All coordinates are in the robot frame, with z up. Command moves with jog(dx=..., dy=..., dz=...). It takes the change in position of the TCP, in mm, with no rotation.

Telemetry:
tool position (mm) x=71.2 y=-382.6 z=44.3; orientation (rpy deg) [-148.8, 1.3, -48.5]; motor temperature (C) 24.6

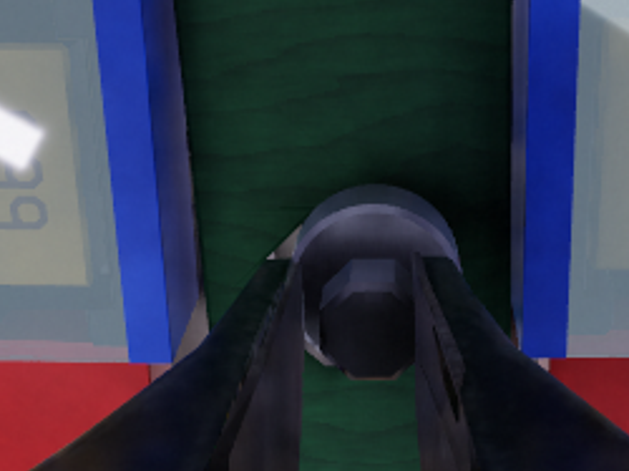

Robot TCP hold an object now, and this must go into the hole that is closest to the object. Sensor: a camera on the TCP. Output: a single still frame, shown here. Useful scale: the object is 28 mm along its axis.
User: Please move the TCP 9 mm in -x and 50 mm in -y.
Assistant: jog(dx=-9.0, dy=-50.0, dz=0.0)

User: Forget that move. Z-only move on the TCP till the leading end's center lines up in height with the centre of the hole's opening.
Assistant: jog(dx=0.0, dy=0.0, dz=-5.0)
